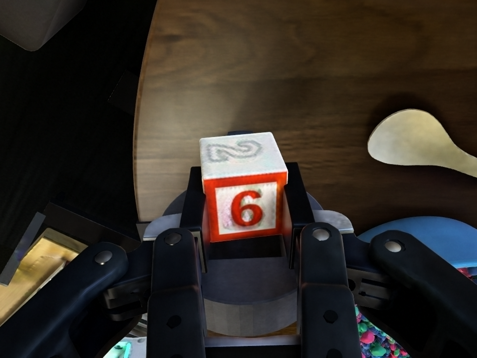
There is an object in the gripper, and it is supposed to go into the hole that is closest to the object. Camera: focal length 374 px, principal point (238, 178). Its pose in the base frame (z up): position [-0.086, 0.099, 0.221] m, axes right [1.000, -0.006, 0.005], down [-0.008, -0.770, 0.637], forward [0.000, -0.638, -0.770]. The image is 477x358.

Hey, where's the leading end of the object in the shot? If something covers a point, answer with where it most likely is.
(242, 214)
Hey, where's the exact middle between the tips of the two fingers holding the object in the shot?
(245, 184)
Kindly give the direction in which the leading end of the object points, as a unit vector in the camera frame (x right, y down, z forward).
[0.03, 0.83, 0.56]
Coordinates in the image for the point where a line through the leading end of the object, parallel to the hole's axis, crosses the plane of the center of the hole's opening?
(243, 226)
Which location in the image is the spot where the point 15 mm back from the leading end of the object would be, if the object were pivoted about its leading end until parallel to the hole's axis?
(242, 187)
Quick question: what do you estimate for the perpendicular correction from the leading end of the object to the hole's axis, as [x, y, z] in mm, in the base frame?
[0.0, 0.0, -0.4]
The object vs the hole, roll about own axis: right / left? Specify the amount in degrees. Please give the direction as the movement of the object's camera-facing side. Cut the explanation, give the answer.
6° right
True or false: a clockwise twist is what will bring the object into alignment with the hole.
True
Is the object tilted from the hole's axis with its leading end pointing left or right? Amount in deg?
0°
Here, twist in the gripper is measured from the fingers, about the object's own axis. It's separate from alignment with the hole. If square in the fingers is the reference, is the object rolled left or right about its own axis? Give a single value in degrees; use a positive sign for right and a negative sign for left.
6
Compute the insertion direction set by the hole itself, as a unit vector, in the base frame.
[0.02, -1.00, 0.00]
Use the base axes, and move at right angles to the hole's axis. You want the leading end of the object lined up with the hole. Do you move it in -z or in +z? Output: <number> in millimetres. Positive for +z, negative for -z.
0
